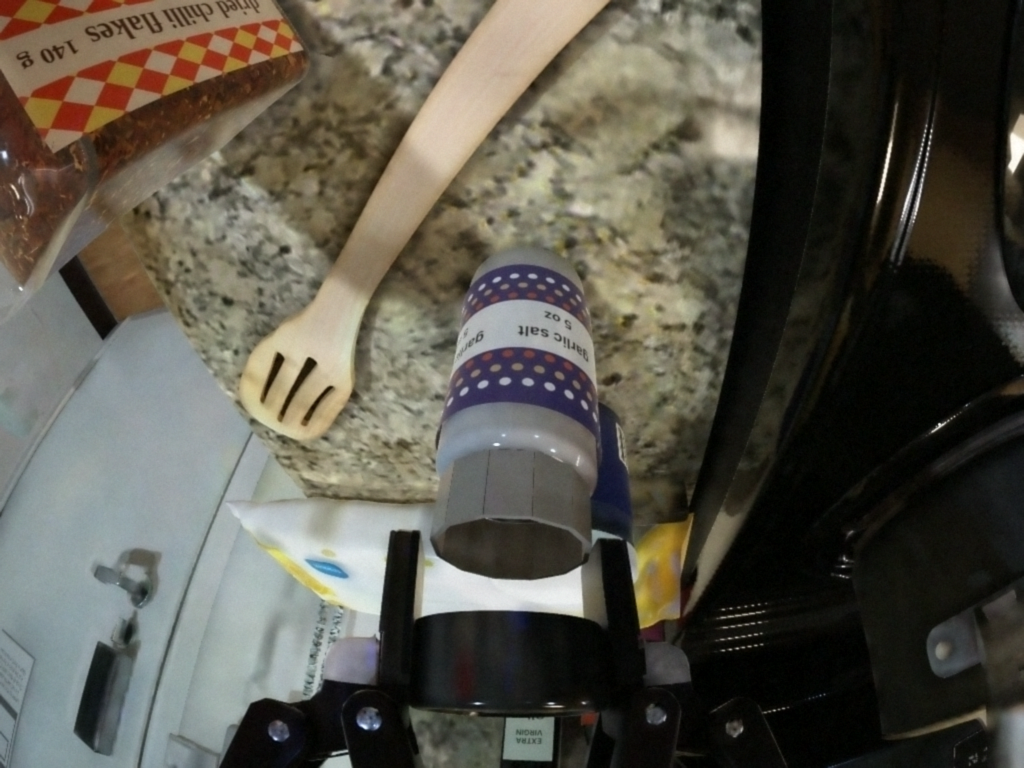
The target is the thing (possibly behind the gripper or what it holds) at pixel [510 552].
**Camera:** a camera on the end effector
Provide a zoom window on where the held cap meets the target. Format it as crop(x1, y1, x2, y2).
crop(340, 448, 660, 768)
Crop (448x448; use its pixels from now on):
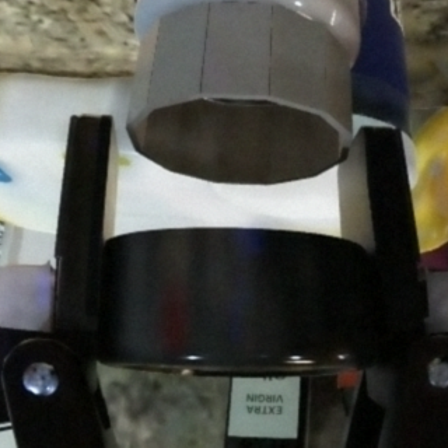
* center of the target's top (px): (238, 146)
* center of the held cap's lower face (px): (232, 254)
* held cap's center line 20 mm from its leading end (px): (234, 367)
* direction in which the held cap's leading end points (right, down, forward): [-0.02, -0.73, 0.68]
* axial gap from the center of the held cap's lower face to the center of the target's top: 17.7 mm
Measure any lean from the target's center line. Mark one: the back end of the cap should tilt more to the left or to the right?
left
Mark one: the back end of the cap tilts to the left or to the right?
right
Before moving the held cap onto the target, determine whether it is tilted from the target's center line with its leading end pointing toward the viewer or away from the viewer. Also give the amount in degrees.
toward, 1 degree
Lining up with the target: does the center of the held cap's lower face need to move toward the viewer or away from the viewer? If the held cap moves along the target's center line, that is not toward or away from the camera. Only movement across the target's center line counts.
toward
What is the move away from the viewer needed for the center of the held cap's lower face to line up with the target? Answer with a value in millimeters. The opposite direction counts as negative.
-6.9
